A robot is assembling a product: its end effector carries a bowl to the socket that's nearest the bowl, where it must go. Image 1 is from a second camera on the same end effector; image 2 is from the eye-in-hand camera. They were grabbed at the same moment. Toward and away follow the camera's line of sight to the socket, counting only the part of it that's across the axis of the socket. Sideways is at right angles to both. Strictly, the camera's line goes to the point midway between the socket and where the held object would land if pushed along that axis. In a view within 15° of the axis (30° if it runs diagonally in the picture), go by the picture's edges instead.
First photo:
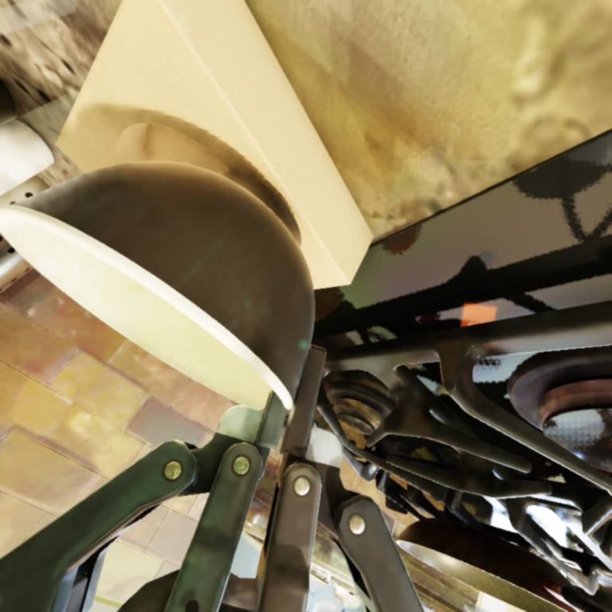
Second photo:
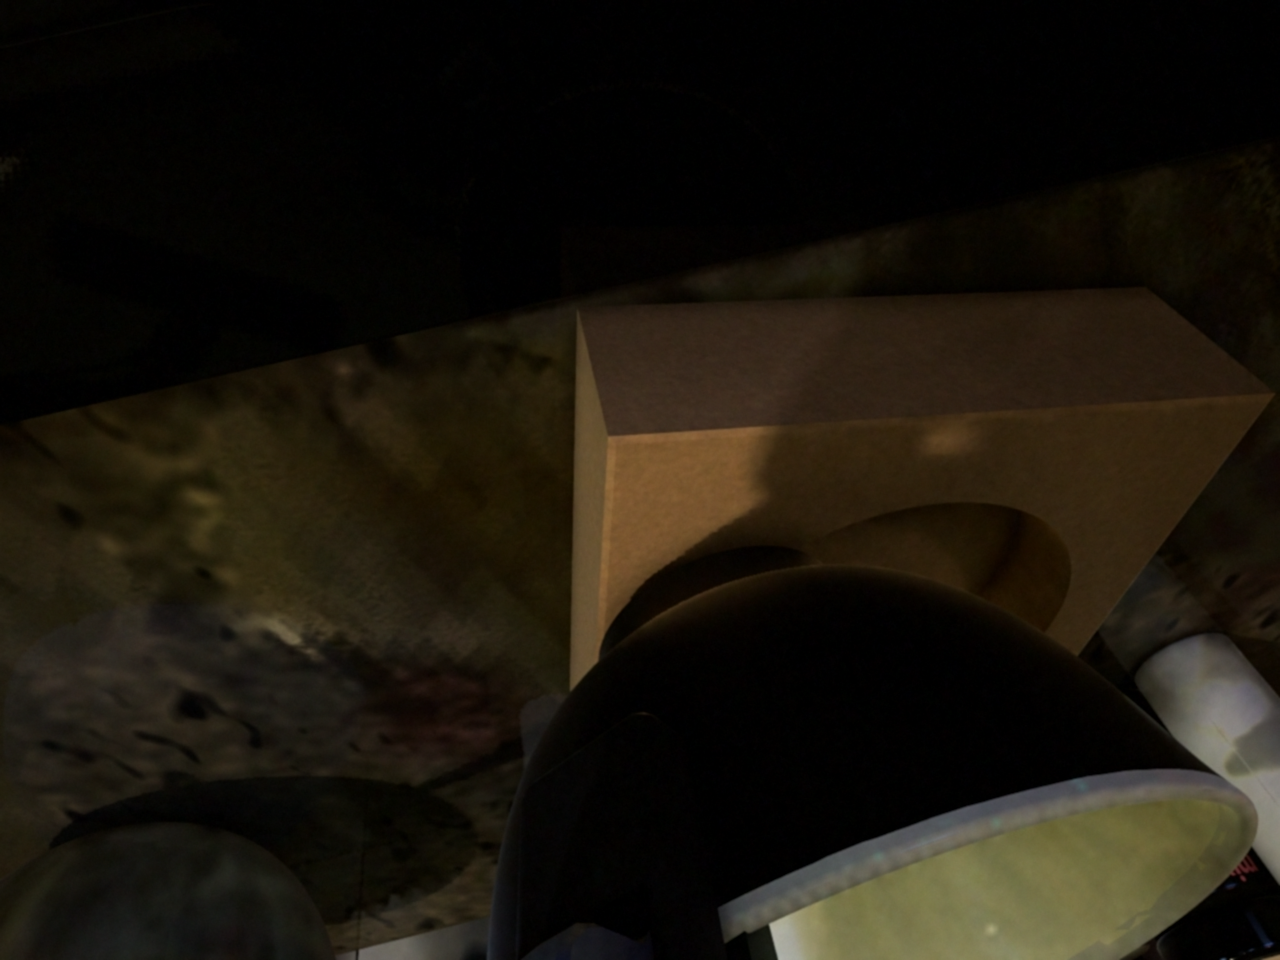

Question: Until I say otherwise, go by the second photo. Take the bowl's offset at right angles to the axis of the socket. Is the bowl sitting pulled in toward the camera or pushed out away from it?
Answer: Pulled in toward the camera, 31.2 mm.
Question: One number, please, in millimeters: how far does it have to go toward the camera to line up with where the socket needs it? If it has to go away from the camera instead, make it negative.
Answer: -31.2 mm
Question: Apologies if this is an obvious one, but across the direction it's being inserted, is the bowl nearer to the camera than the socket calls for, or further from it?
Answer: nearer
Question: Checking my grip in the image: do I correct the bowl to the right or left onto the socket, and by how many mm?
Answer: Right, 30.9 mm
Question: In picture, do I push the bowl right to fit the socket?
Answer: Yes
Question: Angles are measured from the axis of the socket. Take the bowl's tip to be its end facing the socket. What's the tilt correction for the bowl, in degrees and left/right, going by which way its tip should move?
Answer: 5° right
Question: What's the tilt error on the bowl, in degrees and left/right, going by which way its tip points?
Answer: 5° left
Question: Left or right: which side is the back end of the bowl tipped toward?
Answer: Right
